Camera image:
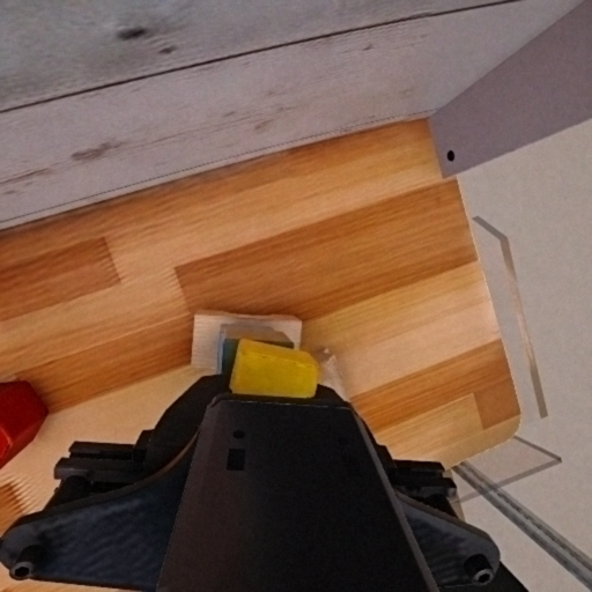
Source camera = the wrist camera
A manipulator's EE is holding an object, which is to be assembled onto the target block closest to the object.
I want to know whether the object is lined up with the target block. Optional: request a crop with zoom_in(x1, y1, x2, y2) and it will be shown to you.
zoom_in(190, 300, 350, 460)
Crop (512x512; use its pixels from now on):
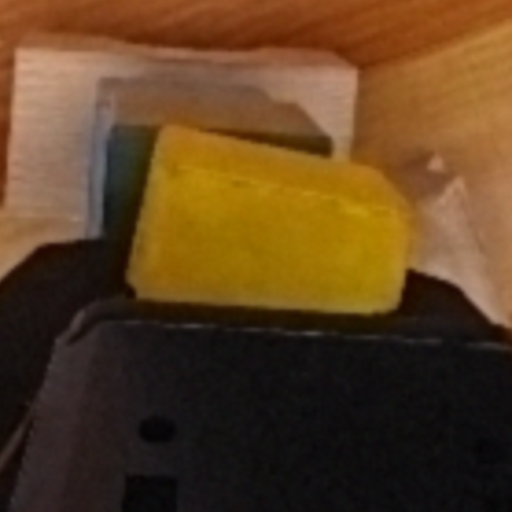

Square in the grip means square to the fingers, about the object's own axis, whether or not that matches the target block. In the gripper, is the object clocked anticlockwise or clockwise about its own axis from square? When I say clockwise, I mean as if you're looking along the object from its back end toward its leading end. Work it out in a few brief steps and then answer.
Across its leading end, its midline runs from [137, 235] to [354, 279]
Square in the fingers, that would run from [135, 248] to [357, 265]
So it's rolled about 7° clockwise
Answer: clockwise

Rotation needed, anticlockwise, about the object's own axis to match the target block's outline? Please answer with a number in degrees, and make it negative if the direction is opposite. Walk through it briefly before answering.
Across its leading end, its midline runs from [137, 235] to [354, 279]
Matched to the target block, that would run from [135, 250] to [357, 263]
So it's rolled about 8° clockwise
Answer: +8

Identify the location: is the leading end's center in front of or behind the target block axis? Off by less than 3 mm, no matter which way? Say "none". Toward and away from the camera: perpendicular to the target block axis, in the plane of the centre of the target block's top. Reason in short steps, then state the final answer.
Leading end at [247, 257], target block at [214, 242]
Gap along the axis ≈ 4.5 mm
Pushed straight on, it lands at [243, 247]
Its miss has a component of 14.6 px away from the viewer
Scale that way ≈ 7.45 px/mm
Offset = 14.6 / 7.45 = 2.0 mm
Answer: none

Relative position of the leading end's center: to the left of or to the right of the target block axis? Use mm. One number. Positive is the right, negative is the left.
+3.3

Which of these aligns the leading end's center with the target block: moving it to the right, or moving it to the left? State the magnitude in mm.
left, 3.3 mm

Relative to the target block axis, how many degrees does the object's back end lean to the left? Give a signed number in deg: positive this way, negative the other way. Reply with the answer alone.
+3

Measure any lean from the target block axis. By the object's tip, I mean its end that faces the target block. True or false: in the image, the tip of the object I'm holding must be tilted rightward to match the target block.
False
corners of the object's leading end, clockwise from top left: [163, 121], [380, 168], [329, 389], [111, 348]
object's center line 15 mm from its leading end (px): [252, 289]
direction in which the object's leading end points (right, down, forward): [-0.11, -0.03, 0.99]
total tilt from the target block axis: 5 degrees
